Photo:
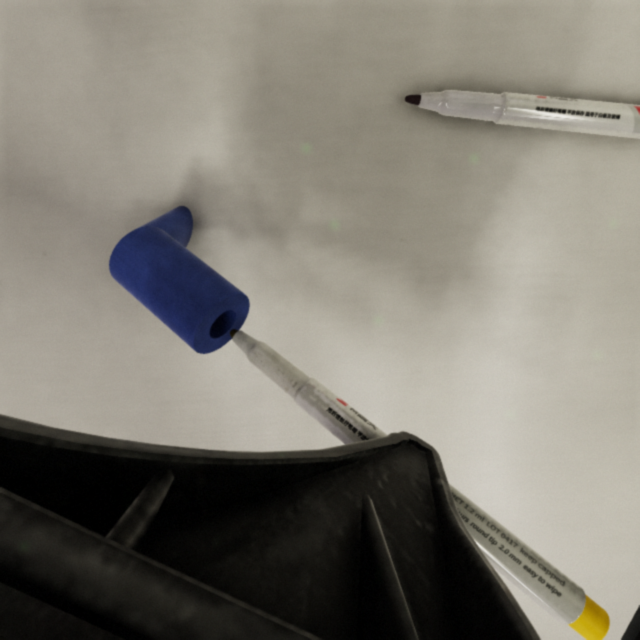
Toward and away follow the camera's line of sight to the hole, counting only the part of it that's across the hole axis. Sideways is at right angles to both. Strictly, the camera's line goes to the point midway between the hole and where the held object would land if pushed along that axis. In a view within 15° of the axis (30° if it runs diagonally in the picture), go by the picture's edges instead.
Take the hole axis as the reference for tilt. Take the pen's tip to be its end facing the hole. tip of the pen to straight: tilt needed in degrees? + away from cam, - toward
+5°
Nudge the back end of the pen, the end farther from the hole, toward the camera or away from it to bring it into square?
Toward the camera
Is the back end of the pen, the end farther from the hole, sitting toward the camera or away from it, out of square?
Away from it
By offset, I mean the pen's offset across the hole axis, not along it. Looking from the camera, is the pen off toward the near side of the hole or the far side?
Far side
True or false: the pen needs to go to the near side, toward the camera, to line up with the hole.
True
